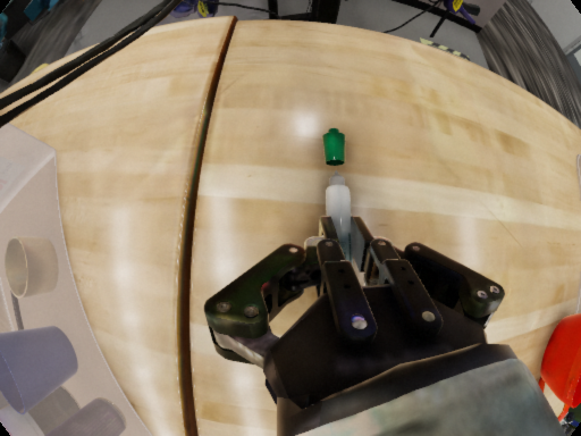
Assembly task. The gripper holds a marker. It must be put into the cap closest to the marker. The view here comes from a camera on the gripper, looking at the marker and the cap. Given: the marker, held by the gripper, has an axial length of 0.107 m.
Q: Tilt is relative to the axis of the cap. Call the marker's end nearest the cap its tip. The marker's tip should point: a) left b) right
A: b

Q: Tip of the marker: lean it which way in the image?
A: Right

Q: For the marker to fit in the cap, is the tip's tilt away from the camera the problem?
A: Yes

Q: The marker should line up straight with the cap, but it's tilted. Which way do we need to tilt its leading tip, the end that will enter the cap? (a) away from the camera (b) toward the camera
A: b

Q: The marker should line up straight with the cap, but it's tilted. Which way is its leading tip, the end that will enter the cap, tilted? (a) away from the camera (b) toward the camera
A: a
